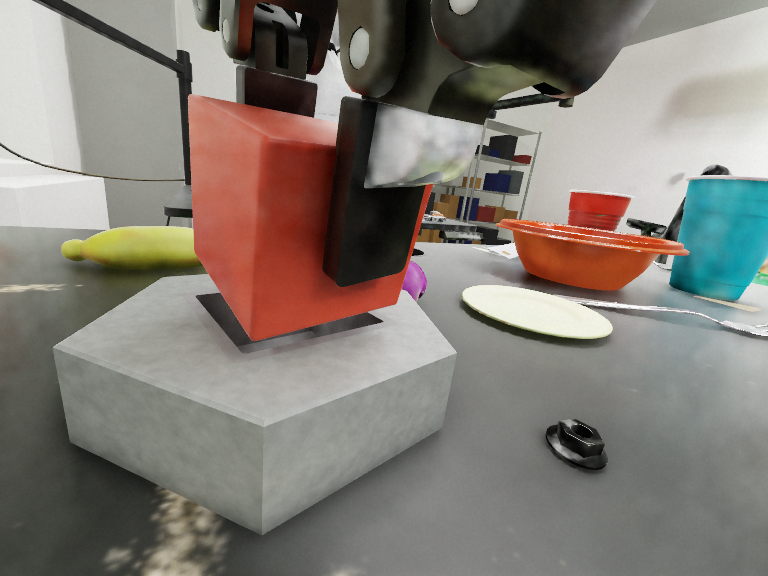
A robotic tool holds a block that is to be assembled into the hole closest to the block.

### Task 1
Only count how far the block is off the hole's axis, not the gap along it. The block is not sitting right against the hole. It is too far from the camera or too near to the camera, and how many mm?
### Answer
Too near to the camera, by 10.4 mm.
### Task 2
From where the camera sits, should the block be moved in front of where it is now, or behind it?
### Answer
behind
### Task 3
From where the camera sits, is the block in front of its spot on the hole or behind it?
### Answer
in front
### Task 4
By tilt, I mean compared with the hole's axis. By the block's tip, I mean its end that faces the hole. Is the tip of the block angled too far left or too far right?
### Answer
Too far left
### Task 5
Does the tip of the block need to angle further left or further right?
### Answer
Further right
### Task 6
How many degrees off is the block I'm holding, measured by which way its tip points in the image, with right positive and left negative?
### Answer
-4°
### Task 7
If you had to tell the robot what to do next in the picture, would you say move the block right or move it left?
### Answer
I'd say move it left.
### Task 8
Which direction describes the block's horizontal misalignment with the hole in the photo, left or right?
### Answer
Right
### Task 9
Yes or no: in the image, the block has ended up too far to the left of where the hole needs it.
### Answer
No
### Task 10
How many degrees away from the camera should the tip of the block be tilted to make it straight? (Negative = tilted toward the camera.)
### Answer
-14°
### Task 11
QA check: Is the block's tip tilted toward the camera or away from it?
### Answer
The tip is tilted 14° away from the camera.
